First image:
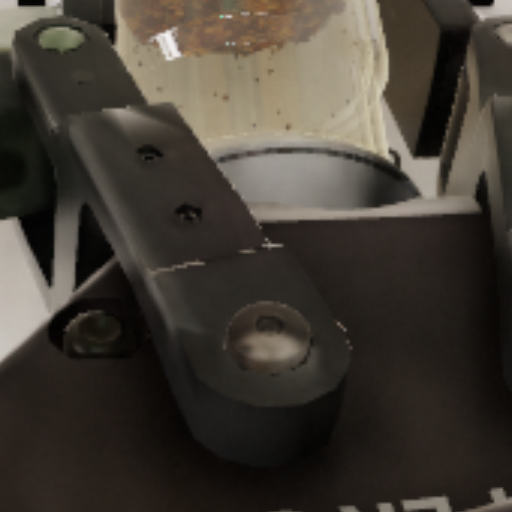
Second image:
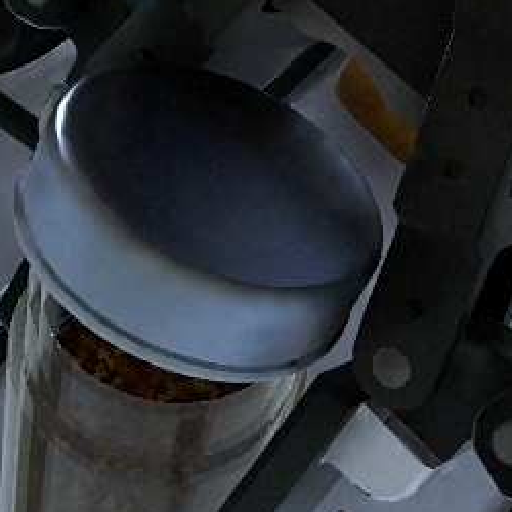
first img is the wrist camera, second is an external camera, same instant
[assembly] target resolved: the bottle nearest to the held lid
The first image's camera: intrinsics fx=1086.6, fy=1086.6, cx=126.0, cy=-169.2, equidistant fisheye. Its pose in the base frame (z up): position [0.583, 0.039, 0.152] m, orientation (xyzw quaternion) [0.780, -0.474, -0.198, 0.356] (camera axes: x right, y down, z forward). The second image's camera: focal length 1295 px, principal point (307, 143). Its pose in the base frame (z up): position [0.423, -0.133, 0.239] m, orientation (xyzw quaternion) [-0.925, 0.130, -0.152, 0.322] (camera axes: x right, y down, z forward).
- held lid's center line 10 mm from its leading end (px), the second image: (215, 190)
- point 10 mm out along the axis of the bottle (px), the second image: (184, 242)
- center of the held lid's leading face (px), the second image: (186, 247)
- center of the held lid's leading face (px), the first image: (262, 252)
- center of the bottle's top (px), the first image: (252, 189)
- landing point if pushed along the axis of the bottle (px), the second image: (176, 287)
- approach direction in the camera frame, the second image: [-0.20, 0.64, 0.75]
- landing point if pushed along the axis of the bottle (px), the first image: (256, 189)
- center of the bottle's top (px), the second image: (174, 285)

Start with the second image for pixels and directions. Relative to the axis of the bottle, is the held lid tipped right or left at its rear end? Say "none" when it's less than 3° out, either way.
right
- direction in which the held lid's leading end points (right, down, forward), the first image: [-0.04, -0.48, 0.88]

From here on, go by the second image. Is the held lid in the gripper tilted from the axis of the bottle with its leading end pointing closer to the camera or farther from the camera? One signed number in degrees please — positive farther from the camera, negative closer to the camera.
-16

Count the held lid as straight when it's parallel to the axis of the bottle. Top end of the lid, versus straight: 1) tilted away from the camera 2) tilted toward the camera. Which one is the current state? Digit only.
1

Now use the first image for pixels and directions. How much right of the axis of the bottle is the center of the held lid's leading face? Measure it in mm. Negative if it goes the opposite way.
0.5
